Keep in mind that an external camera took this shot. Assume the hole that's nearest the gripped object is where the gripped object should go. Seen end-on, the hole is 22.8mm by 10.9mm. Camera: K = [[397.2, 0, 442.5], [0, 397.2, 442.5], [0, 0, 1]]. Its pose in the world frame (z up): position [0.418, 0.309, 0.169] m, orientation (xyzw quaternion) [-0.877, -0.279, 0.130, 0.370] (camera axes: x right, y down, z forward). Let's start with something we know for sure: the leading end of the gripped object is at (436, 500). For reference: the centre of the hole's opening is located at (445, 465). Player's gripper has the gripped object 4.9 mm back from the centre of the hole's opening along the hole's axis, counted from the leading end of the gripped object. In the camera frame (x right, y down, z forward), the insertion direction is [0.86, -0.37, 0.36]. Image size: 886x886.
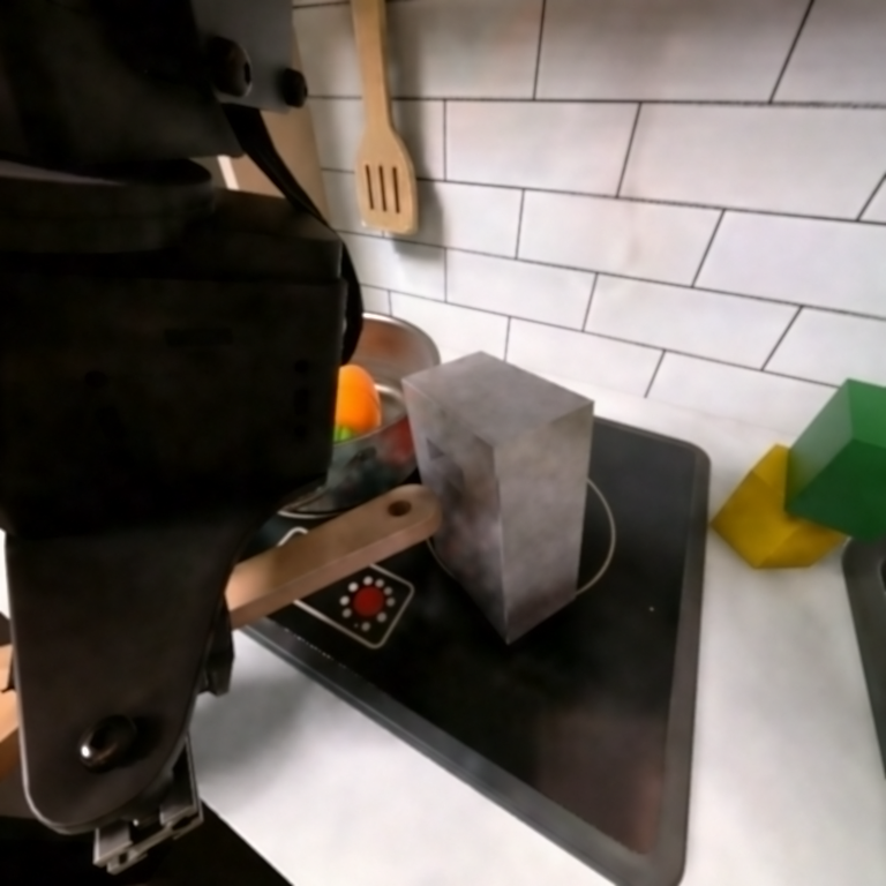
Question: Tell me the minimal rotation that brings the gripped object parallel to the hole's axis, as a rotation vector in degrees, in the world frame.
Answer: [1, 0, 0]

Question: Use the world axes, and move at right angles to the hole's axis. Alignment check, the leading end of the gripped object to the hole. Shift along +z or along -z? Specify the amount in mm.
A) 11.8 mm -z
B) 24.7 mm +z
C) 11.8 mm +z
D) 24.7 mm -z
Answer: C

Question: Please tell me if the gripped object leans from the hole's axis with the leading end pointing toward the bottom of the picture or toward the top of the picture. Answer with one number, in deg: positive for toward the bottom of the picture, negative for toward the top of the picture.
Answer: 0

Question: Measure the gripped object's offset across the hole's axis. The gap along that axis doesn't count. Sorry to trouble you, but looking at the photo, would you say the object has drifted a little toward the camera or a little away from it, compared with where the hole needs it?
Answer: away

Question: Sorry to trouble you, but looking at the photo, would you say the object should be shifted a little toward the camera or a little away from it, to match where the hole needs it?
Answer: toward

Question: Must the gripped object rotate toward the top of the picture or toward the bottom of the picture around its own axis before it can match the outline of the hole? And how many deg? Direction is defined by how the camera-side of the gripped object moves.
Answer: Down, 1°

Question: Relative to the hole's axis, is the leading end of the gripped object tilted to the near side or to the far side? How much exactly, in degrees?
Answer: Far side, 1°

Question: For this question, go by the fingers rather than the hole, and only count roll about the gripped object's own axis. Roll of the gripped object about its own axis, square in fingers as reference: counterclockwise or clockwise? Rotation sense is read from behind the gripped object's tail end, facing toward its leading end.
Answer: Counterclockwise
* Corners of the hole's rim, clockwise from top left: (425, 436), (462, 469), (466, 497), (430, 462)
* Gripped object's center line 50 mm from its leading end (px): (282, 573)
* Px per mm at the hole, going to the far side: 1.1
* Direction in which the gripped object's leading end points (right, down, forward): [0.86, -0.36, 0.37]
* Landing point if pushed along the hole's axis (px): (449, 493)
